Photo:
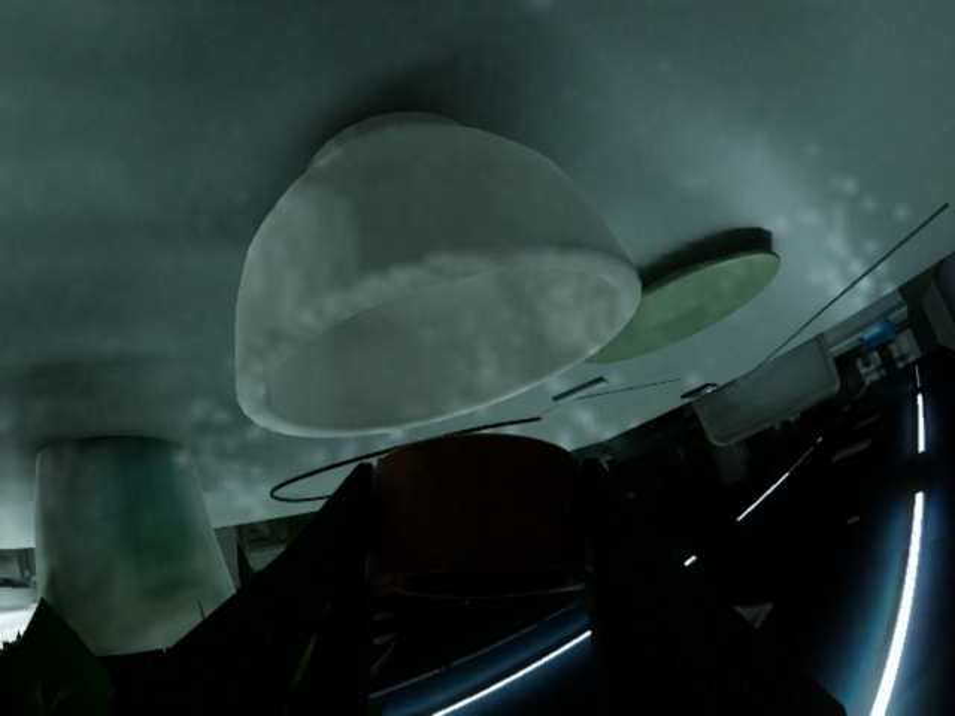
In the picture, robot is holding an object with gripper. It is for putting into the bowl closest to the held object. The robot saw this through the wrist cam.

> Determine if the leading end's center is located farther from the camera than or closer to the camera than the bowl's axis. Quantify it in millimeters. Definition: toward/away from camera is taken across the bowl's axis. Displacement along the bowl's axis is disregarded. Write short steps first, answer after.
Leading end at (477, 475), bowl at (449, 374)
Gap along the axis ≈ 24.4 mm
Pushed straight in, it lands at (447, 380)
Its miss has a component of 5.0 px farther from the camera
Scale that way ≈ 1.22 px/mm
Offset = 5.0 / 1.22 = 4.1 mm
Answer: farther, 4.1 mm
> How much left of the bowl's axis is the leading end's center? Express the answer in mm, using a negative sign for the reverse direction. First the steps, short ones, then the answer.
Leading end at (477, 475), bowl at (449, 374)
Gap along the axis ≈ 24.4 mm
Pushed straight in, it lands at (447, 380)
Its miss has a component of 3.6 px left
Scale that way ≈ 4.16 px/mm
Offset = 3.6 / 4.16 = 0.9 mm
Answer: +0.9
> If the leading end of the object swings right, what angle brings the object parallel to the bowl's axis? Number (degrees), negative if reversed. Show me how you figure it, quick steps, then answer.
Leading end at (477, 475)
20 mm back along its center line: (479, 560)
If it were straight, that would be at (503, 557)
The difference has a component of 22.7 px left
At about 4.5 px/mm, that's 22.7 / 4.5 = 5.0 mm
Its tail end leans asin(5.0 / 20) = 14° that way, so its leading end points right
Answer: -14
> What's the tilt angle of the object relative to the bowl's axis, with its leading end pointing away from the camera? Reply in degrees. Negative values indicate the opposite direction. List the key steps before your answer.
If it were straight, the object would be seen about 86° from end-on
It's seen about 69° from end-on
Its tail end leans 86 - 69 = 17° closer to the camera, so its leading end points farther from the camera
Answer: +17
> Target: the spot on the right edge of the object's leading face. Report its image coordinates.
(580, 467)
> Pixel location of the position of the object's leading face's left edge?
(377, 480)
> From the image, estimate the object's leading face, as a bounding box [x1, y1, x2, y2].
[373, 429, 580, 506]
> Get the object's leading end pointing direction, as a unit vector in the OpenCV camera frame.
[-0.02, -0.81, 0.59]
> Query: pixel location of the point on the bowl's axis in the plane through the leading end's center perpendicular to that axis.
(480, 473)
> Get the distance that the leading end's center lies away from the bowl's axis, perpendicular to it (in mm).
4.2 mm
